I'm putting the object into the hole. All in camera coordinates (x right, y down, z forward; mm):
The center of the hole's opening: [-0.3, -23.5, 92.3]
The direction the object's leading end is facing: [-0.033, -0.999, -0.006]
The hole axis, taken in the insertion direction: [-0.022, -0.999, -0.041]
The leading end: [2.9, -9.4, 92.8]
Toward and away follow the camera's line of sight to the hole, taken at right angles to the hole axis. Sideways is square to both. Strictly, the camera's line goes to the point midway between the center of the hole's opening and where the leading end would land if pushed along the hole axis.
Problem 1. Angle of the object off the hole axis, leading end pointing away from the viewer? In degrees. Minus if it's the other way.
2

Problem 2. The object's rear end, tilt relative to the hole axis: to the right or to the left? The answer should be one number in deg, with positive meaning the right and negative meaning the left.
1

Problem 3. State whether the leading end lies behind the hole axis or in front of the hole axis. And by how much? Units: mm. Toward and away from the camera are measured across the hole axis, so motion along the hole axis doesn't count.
in front, 0.1 mm

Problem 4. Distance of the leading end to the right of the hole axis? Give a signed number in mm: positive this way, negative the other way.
2.9
